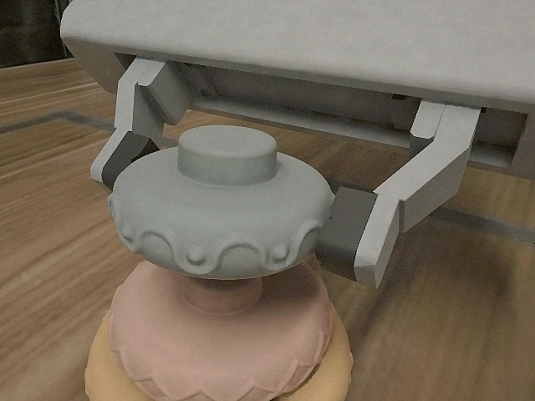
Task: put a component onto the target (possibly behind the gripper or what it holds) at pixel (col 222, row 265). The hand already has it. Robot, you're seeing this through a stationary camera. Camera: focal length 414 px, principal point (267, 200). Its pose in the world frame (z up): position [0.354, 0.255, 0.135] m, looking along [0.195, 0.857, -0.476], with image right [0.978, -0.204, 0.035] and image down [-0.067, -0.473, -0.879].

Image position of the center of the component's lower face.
(225, 226)
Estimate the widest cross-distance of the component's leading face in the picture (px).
196 px
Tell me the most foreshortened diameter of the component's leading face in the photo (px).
95 px
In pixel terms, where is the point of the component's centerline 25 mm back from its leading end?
(228, 143)
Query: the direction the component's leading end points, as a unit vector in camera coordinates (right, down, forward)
[-0.08, 0.91, 0.41]
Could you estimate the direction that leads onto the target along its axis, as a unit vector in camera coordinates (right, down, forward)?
[-0.03, 0.88, 0.48]
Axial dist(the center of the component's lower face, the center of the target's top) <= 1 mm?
no
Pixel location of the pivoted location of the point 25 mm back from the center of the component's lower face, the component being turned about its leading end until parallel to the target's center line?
(223, 145)
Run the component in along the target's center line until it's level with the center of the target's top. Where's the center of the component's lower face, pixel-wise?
(225, 284)
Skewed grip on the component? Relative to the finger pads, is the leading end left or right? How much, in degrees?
left, 0.6 deg
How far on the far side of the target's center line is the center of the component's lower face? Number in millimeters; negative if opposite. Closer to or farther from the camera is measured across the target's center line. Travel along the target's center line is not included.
-9.5
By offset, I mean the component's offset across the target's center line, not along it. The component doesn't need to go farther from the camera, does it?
Yes, it does.
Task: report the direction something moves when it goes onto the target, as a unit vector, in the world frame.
[0.00, 0.00, -1.00]
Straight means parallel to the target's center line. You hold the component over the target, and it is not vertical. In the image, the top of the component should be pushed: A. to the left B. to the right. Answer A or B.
A
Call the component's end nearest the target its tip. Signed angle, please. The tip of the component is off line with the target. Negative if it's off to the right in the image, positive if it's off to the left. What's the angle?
2.9°
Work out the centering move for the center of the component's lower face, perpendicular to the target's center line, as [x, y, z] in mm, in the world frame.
[-0.1, 9.6, 0.0]
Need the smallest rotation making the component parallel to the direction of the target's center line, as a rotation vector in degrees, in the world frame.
[3, -3, 0]
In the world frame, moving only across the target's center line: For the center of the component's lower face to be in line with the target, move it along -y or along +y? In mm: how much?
+y, 9.6 mm
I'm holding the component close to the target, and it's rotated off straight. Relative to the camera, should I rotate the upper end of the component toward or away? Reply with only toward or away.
toward
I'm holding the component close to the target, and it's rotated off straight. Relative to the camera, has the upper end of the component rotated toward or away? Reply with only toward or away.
away
